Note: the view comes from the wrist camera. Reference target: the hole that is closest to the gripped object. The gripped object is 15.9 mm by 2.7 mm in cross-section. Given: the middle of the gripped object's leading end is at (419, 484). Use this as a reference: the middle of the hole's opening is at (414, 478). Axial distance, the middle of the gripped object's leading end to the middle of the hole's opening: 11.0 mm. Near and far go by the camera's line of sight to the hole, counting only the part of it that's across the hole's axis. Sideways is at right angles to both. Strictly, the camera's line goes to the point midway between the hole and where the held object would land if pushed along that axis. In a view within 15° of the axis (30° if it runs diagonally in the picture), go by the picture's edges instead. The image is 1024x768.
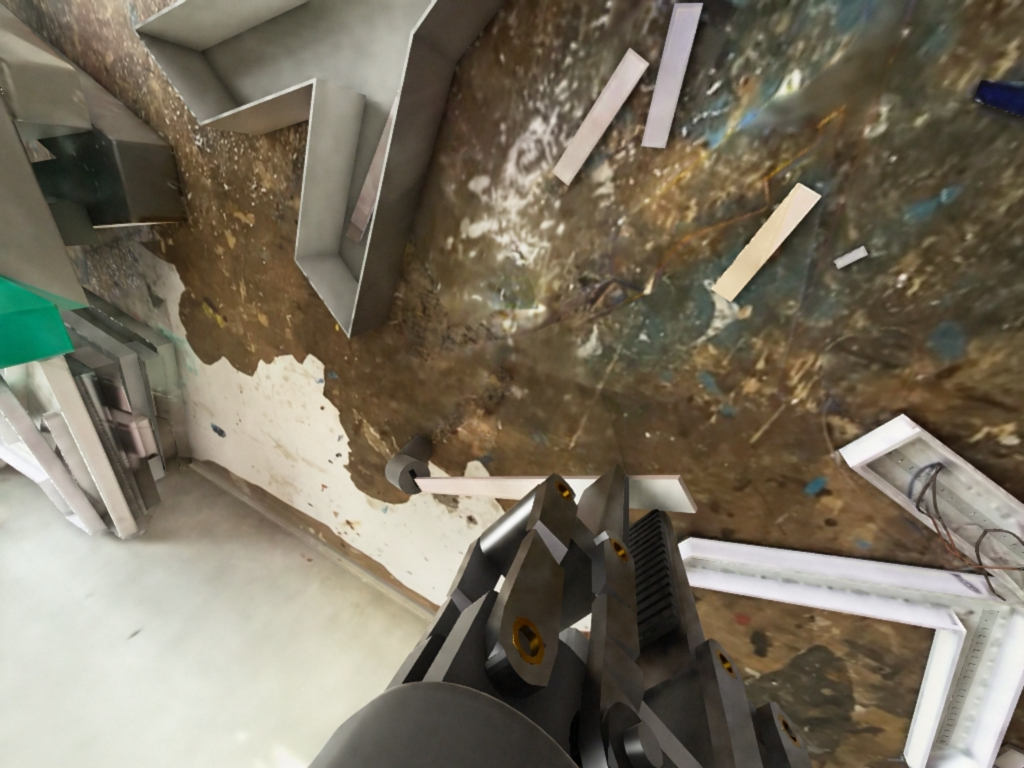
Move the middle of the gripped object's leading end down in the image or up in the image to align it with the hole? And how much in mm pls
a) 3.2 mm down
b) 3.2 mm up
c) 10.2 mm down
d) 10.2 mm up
b
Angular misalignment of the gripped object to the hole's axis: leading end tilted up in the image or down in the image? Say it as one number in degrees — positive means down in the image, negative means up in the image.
10.1
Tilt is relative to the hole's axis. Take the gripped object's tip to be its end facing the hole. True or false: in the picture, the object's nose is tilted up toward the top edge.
False
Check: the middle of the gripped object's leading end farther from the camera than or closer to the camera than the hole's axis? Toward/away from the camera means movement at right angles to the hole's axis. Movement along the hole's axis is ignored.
Farther
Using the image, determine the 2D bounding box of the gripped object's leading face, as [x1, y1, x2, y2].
[414, 477, 425, 492]
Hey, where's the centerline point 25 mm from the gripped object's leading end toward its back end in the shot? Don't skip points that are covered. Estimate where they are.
(430, 485)
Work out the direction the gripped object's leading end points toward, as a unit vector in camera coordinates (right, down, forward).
[-0.58, 0.20, 0.79]
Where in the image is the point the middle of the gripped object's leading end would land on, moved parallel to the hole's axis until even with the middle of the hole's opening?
(415, 482)
